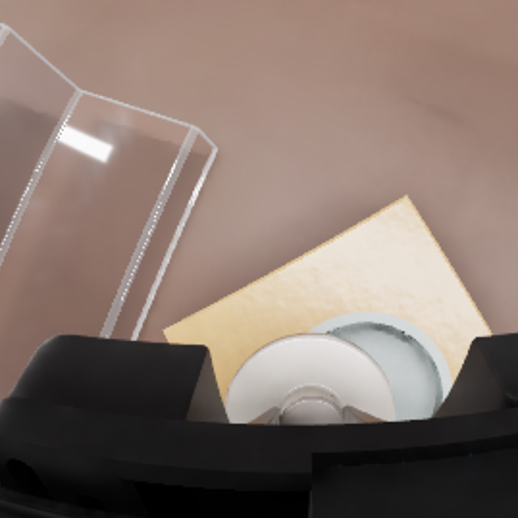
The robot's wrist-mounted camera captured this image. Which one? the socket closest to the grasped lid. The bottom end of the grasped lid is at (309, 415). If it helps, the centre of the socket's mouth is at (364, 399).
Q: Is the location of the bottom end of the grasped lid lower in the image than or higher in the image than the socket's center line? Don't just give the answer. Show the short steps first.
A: Leading end at (309, 415), socket at (364, 399)
Gap along the axis ≈ 25.3 mm
Pushed straight in, it lands at (315, 404)
Its miss has a component of 5.3 px toward the bottom of the picture
Scale that way ≈ 2.34 px/mm
Offset = 5.3 / 2.34 = 2.3 mm
Answer: Lower

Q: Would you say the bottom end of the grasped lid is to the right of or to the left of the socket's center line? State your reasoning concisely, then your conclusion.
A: Leading end at (309, 415), socket at (364, 399)
Gap along the axis ≈ 25.3 mm
Pushed straight in, it lands at (315, 404)
Its miss has a component of 48.8 px to the left
Scale that way ≈ 2.45 px/mm
Offset = 48.8 / 2.45 = 19.9 mm
Answer: Left

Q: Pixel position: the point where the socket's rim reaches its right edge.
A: (442, 394)

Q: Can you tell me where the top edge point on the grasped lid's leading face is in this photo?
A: (309, 332)

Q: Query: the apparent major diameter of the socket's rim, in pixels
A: 158 px

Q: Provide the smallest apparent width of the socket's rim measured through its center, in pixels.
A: 149 px

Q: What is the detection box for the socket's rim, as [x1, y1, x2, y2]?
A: [285, 322, 442, 472]

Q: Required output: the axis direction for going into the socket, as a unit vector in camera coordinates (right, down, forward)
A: [0.13, 0.32, 0.94]

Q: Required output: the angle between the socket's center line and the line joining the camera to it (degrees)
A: 8°

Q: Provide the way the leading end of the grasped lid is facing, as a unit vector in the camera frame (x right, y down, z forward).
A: [0.01, 0.34, 0.94]

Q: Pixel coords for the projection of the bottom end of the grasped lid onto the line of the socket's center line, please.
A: (365, 408)
